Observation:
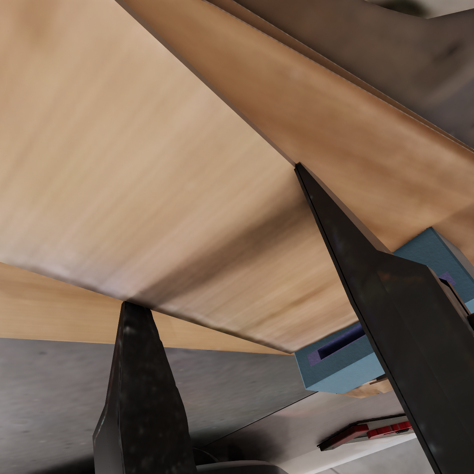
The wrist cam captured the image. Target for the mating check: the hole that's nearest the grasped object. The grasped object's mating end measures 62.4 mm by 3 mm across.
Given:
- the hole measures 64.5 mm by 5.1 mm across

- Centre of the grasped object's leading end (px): (350, 322)
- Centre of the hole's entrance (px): (371, 324)
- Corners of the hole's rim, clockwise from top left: (317, 350), (432, 281), (439, 291), (321, 359)
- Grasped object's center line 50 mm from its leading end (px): (277, 282)
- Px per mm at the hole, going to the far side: 2.1
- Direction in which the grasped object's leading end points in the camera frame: [0.67, 0.40, 0.63]
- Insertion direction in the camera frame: [0.75, 0.33, 0.57]
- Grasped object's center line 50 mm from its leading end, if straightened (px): (264, 293)
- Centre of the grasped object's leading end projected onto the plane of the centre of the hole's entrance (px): (380, 332)
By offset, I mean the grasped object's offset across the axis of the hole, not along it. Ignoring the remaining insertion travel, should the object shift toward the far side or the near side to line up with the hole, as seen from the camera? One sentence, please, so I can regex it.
It should shift toward the far side.
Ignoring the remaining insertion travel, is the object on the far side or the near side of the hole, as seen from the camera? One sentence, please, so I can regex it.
It is on the near side.
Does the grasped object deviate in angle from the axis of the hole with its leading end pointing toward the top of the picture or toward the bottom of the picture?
Down
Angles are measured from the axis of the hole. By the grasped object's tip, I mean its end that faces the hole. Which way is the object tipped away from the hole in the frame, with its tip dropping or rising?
dropping
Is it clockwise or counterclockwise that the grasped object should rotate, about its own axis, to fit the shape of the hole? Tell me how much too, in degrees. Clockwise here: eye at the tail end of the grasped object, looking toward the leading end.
Counterclockwise, 3 deg
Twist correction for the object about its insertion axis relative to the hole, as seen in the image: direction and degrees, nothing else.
counterclockwise 3°
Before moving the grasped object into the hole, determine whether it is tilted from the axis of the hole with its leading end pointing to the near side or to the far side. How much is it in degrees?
Far side, 5 deg
